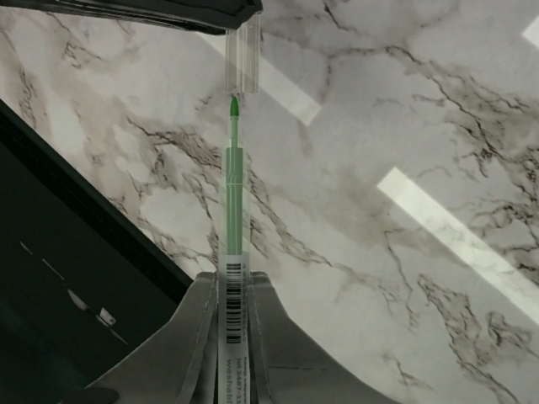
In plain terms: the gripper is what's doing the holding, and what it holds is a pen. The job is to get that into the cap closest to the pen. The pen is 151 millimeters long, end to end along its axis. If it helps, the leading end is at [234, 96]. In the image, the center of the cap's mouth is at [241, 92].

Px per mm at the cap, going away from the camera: 0.0
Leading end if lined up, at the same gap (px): [241, 96]
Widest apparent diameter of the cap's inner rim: 28 px
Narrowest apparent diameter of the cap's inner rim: 0 px
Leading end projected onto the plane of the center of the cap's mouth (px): [234, 92]
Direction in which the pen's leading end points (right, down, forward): [0.00, -1.00, -0.03]
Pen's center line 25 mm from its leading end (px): [234, 177]
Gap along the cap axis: 1.0 mm

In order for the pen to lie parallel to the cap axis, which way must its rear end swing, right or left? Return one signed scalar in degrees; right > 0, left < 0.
-1

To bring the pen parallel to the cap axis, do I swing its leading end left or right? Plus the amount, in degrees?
1° right
